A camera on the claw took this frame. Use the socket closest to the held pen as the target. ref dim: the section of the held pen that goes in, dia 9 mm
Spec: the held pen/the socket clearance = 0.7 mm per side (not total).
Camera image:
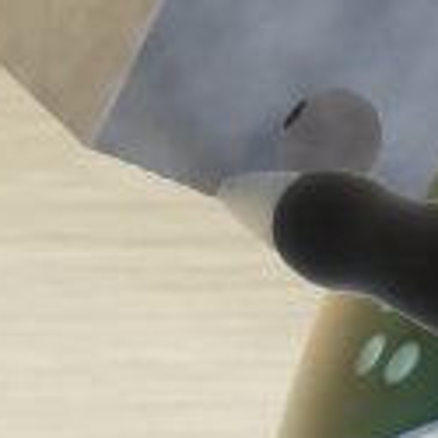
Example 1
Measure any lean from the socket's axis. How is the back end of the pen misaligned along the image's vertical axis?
Tilted up

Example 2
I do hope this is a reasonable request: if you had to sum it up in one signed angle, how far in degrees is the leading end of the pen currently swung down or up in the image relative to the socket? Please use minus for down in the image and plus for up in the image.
-9°

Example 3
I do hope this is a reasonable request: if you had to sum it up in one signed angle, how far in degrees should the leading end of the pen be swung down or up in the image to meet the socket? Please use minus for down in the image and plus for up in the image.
+9°

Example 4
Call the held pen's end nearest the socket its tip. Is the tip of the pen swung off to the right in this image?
No.

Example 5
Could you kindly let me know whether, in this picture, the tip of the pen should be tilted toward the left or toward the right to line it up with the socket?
The tip should be tilted toward the right.

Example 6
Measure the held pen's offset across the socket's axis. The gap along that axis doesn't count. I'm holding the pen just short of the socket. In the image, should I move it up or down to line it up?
up

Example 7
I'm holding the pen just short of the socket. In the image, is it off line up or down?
down

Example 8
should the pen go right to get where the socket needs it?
yes

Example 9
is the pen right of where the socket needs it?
no
